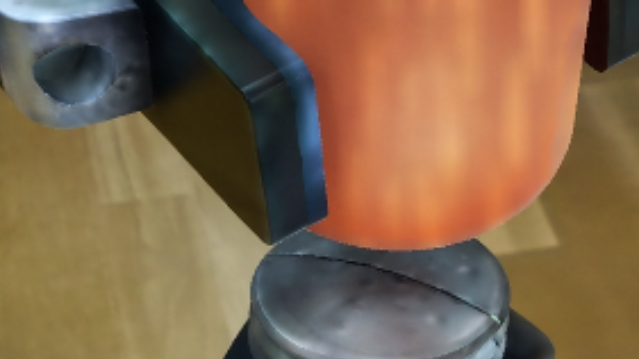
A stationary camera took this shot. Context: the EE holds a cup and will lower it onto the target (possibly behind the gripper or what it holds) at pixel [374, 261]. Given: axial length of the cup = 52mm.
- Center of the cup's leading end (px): (388, 96)
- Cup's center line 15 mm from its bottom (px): (403, 13)
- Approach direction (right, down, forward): [0.07, 0.77, 0.64]
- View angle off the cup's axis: 35.5°
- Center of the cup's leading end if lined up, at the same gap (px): (374, 91)
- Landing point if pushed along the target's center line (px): (387, 267)

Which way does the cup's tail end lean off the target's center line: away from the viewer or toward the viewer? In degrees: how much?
Toward, 23.5°

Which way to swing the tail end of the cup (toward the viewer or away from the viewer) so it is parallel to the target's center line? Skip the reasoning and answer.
Away

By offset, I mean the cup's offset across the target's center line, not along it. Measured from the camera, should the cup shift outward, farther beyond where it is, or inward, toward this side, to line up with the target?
Outward

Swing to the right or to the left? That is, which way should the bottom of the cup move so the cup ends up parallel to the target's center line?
Right
